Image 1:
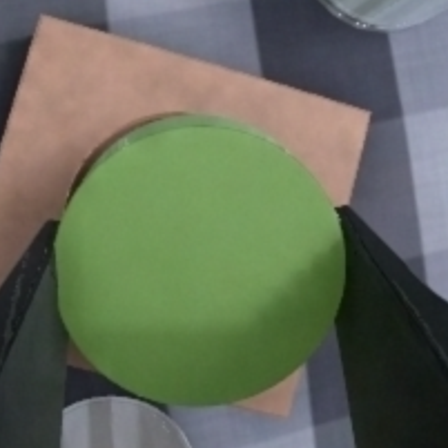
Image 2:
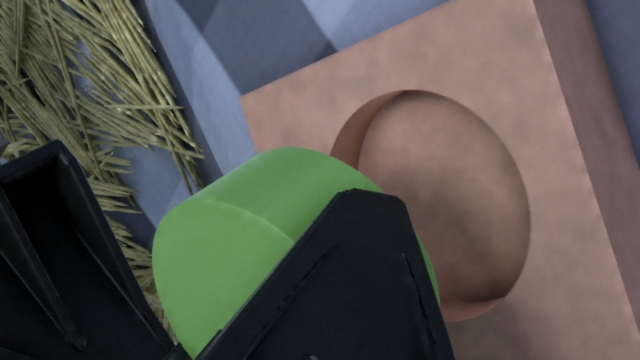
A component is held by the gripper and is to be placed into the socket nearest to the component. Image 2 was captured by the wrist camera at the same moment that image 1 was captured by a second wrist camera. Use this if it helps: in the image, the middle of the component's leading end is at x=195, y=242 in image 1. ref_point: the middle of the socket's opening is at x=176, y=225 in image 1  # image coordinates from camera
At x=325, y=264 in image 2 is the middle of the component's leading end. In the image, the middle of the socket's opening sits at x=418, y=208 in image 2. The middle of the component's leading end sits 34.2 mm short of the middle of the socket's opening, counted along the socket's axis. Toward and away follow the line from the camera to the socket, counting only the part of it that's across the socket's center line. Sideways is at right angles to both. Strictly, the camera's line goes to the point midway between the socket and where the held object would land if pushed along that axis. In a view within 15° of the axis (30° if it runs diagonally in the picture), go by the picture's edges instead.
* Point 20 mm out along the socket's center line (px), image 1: x=187, y=228
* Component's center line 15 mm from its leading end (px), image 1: x=198, y=263
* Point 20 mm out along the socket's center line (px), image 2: x=365, y=233
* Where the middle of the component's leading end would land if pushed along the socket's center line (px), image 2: x=422, y=217
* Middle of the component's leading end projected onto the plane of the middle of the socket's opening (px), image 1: x=175, y=234

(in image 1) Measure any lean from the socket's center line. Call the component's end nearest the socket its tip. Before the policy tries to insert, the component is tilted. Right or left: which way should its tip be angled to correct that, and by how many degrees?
Left, 6.0 degrees

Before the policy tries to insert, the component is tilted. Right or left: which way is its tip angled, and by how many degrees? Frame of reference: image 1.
Right, 6.0 degrees

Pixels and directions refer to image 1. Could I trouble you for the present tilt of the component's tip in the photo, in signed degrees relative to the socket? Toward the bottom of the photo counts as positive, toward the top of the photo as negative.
-11.2°

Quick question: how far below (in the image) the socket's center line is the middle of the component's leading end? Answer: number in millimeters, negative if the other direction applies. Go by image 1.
2

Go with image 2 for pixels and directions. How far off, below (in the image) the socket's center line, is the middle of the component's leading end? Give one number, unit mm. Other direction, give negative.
2
